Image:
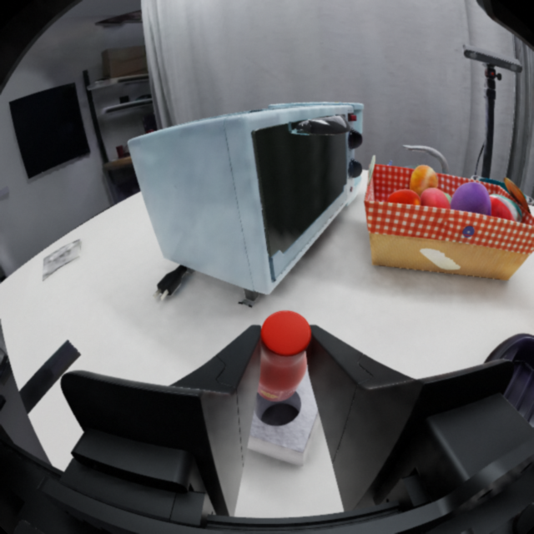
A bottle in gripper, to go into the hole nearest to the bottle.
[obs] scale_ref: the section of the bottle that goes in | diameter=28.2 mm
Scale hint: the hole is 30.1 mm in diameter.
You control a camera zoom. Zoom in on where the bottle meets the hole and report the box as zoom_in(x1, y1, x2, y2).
zoom_in(150, 210, 430, 490)
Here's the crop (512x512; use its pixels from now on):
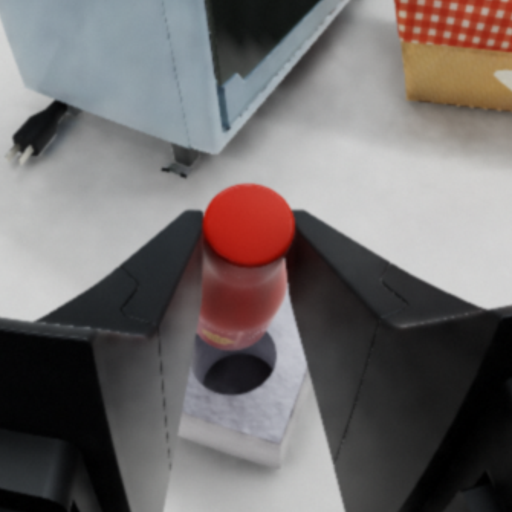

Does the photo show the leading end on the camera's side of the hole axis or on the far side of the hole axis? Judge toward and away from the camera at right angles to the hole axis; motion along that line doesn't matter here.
Far side

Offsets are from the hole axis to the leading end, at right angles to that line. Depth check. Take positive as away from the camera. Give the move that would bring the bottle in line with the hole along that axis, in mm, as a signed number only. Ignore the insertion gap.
-14.5

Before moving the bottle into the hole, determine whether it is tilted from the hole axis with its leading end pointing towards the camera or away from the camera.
Away

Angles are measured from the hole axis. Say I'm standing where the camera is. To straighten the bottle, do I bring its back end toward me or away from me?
Away

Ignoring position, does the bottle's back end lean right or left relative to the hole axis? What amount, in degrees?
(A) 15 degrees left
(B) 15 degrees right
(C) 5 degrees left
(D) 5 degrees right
D

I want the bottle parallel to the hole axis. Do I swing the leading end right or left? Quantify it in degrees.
Right, 5 degrees
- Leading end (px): [230, 314]
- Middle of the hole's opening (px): [232, 355]
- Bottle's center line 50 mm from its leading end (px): [239, 272]
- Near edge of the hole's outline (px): [240, 394]
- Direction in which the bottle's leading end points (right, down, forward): [-0.01, 0.62, 0.78]
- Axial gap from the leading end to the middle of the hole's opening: 4.6 mm
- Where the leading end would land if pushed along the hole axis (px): [231, 319]
